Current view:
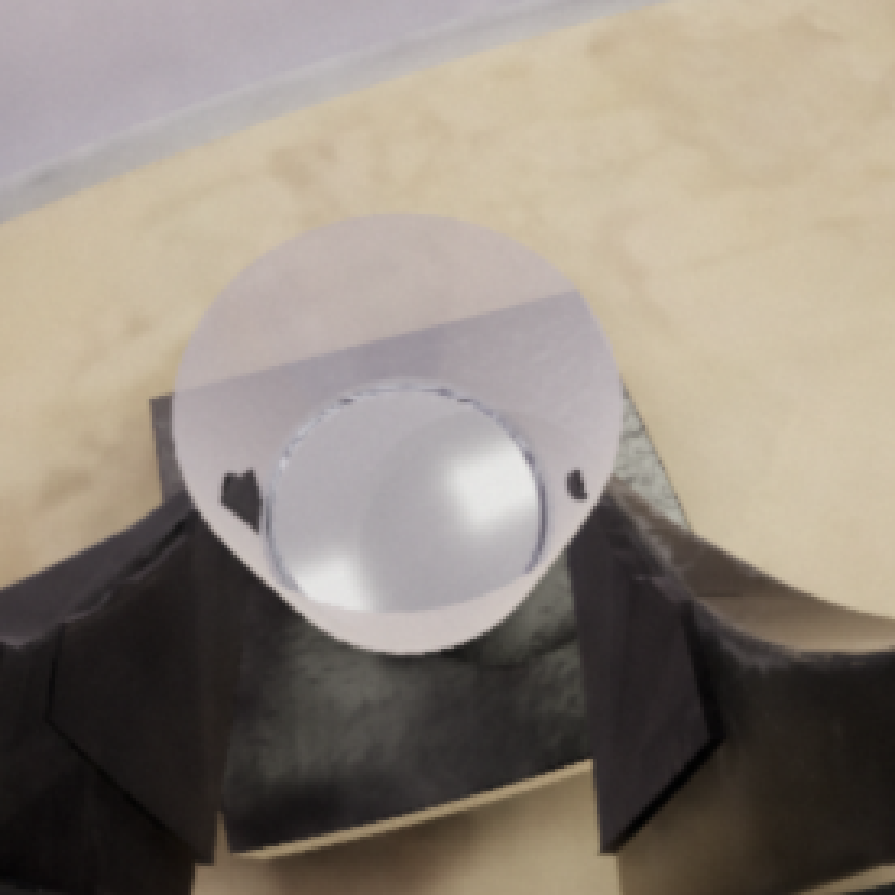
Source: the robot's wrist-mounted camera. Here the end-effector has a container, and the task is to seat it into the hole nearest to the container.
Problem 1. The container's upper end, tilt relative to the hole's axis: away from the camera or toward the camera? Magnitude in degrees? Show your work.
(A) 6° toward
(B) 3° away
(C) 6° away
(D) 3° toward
If it were straight, the container would be seen about 24° from end-on
It's seen about 21° from end-on
Its upper end leans 24 - 21 = 3° toward the camera, so its leading end points away from the camera
=> D
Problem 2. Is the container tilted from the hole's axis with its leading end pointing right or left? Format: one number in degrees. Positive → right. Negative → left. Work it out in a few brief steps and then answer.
Leading end at (406, 510)
30 mm back along its center line: (399, 438)
If it were straight, that would be at (395, 430)
The difference has a component of 4.1 px right
At about 6.7 px/mm, that's 4.1 / 6.7 = 0.6 mm
Its upper end leans asin(0.6 / 30) = 1° that way, so its leading end points left
=> -1
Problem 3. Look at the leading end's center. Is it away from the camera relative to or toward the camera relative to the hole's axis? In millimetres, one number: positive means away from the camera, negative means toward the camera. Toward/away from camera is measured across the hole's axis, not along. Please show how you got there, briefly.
Leading end at (406, 510), hole at (491, 529)
Gap along the axis ≈ 18.8 mm
Pushed straight in, it lands at (410, 547)
Its miss has a component of 17.1 px toward the camera
Scale that way ≈ 4.62 px/mm
Offset = 17.1 / 4.62 = 3.7 mm
=> -3.7
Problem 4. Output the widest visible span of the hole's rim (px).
276 px
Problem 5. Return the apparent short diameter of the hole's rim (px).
254 px
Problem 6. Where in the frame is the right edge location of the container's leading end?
(553, 508)
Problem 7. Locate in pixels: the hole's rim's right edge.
(628, 524)
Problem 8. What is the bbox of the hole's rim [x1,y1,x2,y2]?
[353, 409, 629, 664]
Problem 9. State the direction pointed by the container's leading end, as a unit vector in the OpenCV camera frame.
[0.03, 0.53, 0.85]
